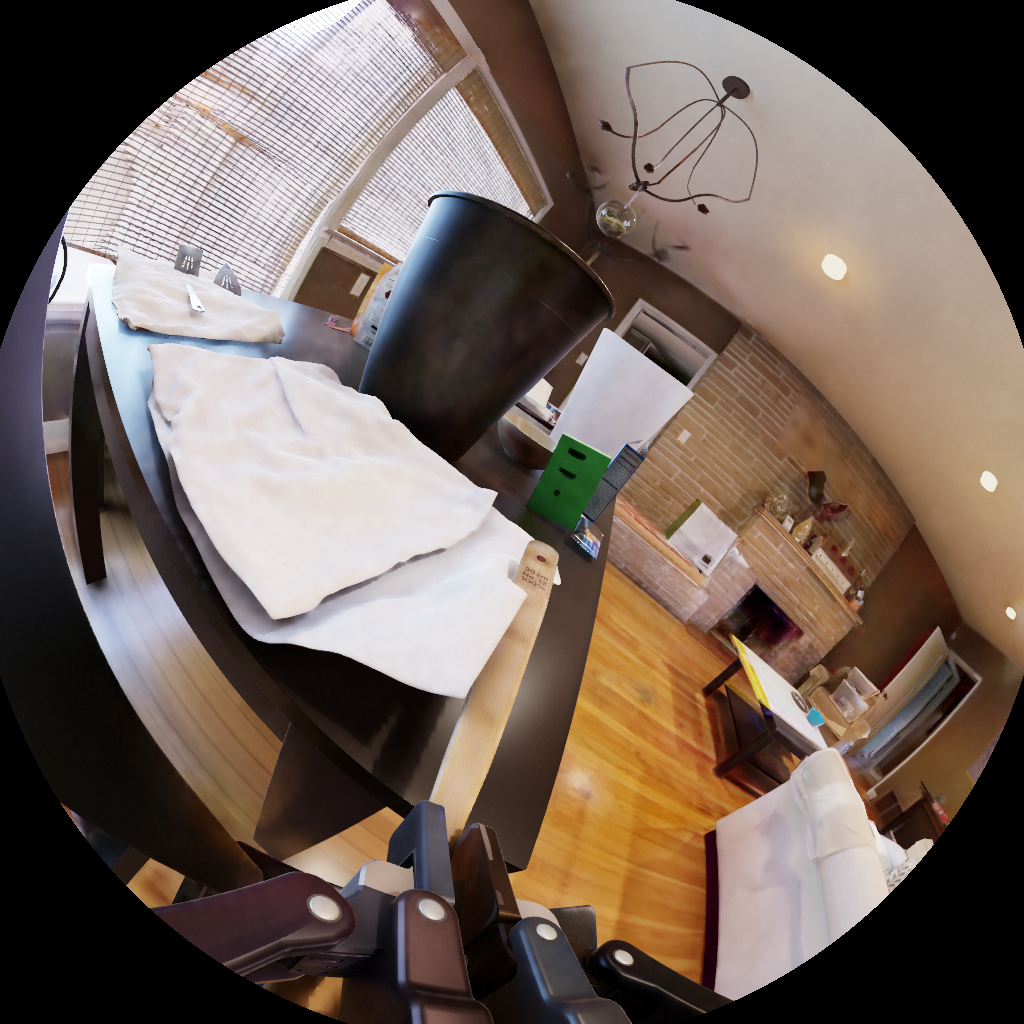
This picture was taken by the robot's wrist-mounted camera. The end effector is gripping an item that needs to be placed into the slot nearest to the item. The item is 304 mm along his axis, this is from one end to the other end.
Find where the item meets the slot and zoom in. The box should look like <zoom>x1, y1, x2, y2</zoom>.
<zoom>440, 370, 680, 610</zoom>
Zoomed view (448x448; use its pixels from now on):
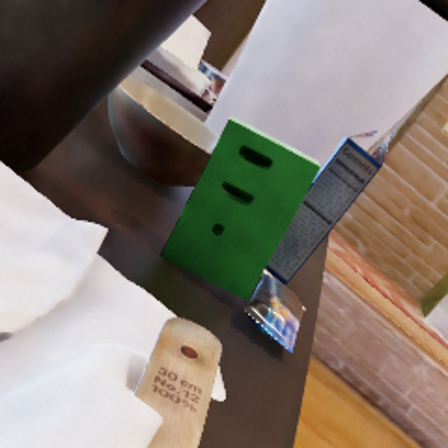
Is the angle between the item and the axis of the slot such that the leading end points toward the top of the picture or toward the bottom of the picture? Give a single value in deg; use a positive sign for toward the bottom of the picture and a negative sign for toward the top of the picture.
-6
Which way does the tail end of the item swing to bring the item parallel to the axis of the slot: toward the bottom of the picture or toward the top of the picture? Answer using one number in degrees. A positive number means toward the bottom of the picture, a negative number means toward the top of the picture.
-6
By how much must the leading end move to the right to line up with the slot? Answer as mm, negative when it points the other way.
+1.1
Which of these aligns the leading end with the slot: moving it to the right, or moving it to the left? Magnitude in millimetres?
1.1 mm right
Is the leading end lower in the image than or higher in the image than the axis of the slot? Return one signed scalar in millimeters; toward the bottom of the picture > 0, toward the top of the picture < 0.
+5.2
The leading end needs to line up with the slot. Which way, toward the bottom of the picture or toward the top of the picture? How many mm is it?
5.2 mm up
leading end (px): [193, 331]
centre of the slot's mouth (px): [236, 194]
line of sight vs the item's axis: 29°
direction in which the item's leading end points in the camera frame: [0.22, -0.38, 0.90]
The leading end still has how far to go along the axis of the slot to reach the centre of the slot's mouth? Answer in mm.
Hard to tell when looking along the axis: about 216 to 265 mm. A side view would help.
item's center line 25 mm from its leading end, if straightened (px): [184, 359]
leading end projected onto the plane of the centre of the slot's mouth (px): [234, 201]
